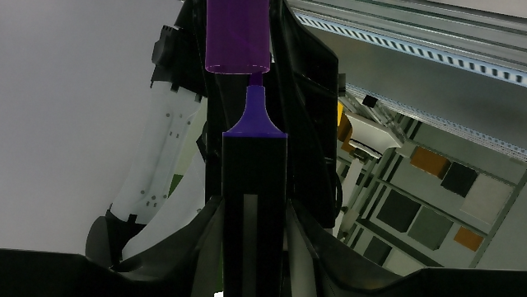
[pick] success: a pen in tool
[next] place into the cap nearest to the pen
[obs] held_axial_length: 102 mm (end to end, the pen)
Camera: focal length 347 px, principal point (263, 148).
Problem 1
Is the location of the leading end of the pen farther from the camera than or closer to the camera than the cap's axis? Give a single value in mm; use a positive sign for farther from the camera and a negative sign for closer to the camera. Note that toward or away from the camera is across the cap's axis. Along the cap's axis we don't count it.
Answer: +0.2
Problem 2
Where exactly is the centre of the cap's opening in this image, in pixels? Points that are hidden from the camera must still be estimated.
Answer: (237, 69)
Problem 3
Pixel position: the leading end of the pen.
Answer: (256, 70)
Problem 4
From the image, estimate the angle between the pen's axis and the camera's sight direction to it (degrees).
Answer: 80 deg
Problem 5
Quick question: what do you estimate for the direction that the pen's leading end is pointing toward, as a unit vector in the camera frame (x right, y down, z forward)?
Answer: [0.02, -1.00, -0.04]
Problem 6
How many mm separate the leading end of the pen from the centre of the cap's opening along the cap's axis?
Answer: 0.3 mm
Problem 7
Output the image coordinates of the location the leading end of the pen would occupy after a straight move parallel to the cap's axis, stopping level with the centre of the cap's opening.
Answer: (256, 70)
